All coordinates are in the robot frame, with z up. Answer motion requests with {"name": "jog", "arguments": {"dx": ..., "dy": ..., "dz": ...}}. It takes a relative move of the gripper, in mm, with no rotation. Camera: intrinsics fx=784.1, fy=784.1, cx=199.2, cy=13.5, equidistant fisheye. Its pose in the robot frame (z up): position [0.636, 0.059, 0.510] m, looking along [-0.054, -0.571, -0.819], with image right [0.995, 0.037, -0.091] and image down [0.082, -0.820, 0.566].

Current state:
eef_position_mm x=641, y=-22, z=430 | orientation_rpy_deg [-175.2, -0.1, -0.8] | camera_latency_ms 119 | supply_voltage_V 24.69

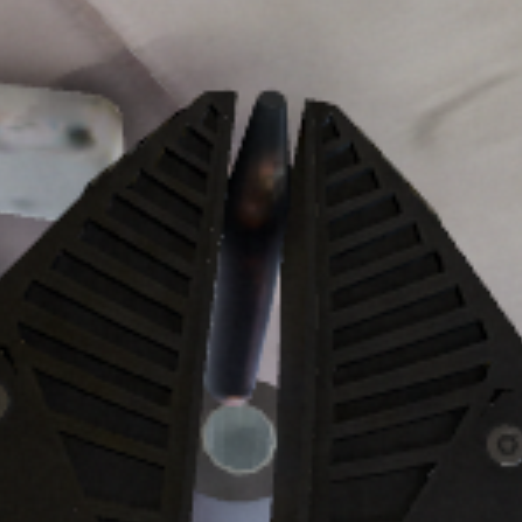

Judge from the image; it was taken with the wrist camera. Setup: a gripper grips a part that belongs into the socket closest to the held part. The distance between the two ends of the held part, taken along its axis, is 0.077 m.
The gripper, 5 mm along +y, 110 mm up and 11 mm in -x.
{"name": "jog", "arguments": {"dx": -11, "dy": 5, "dz": 110}}

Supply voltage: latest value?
24.69 V
